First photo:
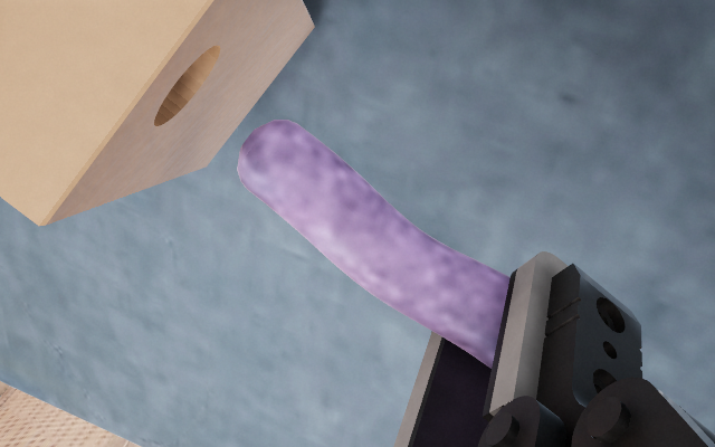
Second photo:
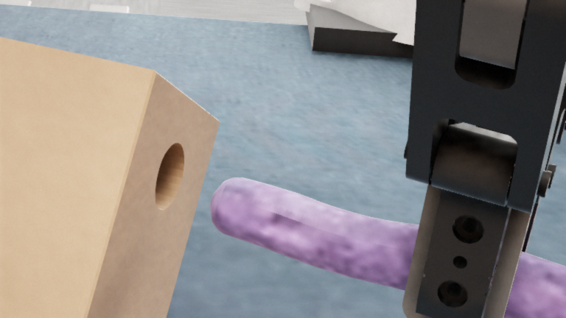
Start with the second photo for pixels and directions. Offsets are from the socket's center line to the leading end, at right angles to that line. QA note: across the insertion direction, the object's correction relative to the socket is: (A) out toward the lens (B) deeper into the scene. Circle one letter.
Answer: B

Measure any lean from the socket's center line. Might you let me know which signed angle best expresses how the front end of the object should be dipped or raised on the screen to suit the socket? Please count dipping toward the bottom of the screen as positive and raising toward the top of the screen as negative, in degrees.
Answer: +4°

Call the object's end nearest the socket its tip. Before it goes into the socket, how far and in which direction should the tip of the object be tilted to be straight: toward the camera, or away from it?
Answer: 2° toward the camera

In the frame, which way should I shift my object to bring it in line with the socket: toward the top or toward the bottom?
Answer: top

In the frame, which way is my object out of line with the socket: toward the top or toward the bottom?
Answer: bottom
